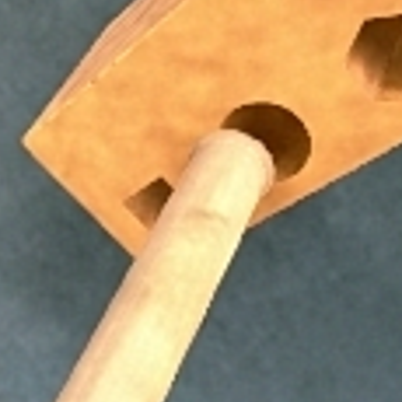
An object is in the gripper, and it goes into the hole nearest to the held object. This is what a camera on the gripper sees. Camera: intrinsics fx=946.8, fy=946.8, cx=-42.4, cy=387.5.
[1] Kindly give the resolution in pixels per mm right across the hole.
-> 5.3
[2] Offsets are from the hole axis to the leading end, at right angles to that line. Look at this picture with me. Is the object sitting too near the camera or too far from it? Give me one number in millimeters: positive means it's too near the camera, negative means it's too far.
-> -7 mm
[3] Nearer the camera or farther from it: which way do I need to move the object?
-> Nearer the camera.
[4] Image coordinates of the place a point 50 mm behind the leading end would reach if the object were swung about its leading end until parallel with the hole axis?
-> x=141, y=338
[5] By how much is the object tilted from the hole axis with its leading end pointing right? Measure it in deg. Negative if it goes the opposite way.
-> 0
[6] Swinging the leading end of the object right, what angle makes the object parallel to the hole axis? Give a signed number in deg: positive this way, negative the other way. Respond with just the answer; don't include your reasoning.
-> 0
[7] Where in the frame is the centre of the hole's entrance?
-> x=263, y=143
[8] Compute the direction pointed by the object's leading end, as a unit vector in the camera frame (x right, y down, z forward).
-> [0.46, -0.70, 0.55]
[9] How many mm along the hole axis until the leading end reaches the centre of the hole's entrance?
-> 2 mm
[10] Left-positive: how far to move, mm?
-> -4 mm
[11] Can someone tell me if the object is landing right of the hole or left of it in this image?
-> It's landing left of it.
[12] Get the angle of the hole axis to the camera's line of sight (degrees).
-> 36°
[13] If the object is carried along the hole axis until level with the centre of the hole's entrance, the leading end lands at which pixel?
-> x=232, y=163
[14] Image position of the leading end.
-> x=230, y=168
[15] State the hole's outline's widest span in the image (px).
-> 95 px
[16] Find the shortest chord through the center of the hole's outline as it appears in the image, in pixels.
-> 79 px
